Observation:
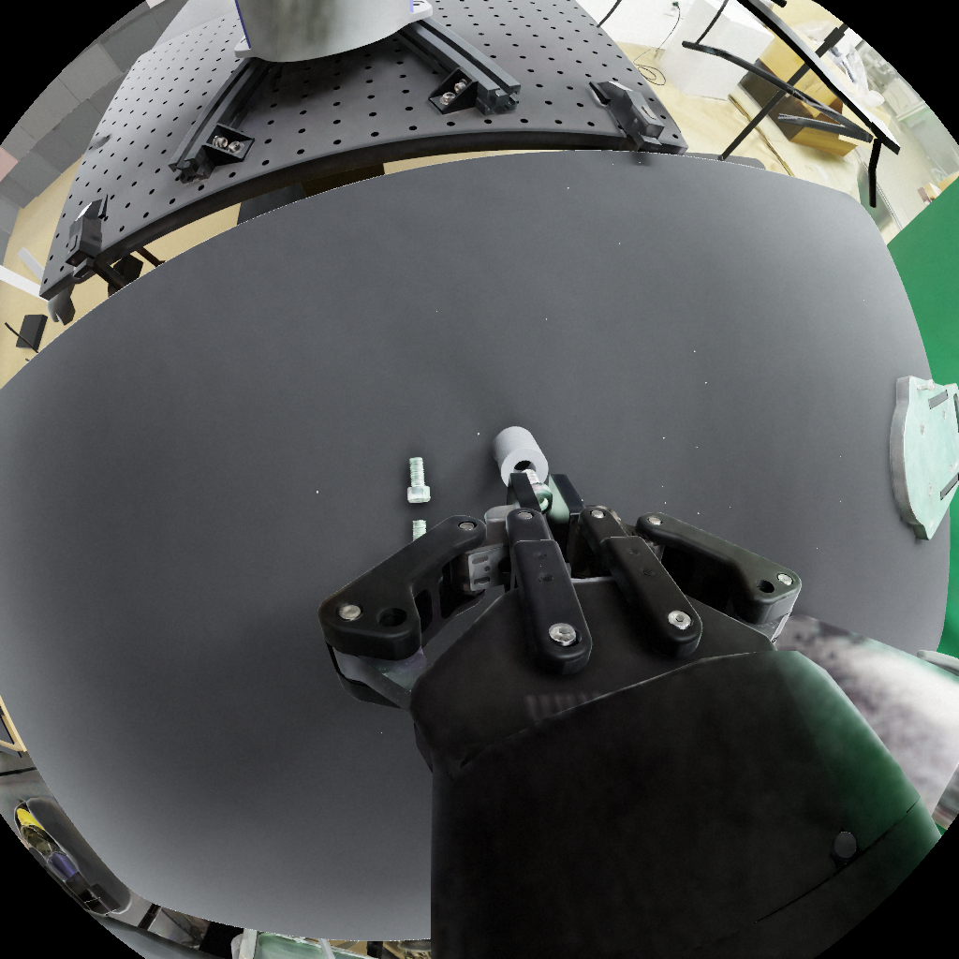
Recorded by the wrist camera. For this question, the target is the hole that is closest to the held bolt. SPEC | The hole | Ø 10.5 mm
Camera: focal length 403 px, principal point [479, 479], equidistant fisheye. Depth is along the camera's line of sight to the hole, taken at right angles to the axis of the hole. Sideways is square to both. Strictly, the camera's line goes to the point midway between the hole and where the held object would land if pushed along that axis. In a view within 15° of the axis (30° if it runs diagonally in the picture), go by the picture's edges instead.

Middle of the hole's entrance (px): [524, 471]
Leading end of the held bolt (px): [527, 476]
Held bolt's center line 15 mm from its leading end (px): [535, 493]
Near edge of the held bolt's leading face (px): [525, 469]
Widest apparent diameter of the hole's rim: 23 px
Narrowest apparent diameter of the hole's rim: 21 px
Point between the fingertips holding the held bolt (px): [535, 494]
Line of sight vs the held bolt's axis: 31 degrees
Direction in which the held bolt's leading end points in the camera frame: [-0.11, -0.47, 0.88]
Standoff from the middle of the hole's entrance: 2 mm
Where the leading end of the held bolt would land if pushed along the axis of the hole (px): [527, 475]
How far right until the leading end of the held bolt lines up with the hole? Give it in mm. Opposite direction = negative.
0
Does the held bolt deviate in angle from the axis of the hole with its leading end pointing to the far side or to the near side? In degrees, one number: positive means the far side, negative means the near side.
-6
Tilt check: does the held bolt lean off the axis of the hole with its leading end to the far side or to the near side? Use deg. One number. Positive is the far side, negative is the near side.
-6
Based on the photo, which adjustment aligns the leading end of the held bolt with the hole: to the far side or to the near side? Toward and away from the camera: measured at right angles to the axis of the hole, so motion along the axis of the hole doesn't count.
Near side
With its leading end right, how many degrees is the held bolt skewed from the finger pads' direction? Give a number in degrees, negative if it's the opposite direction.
-4
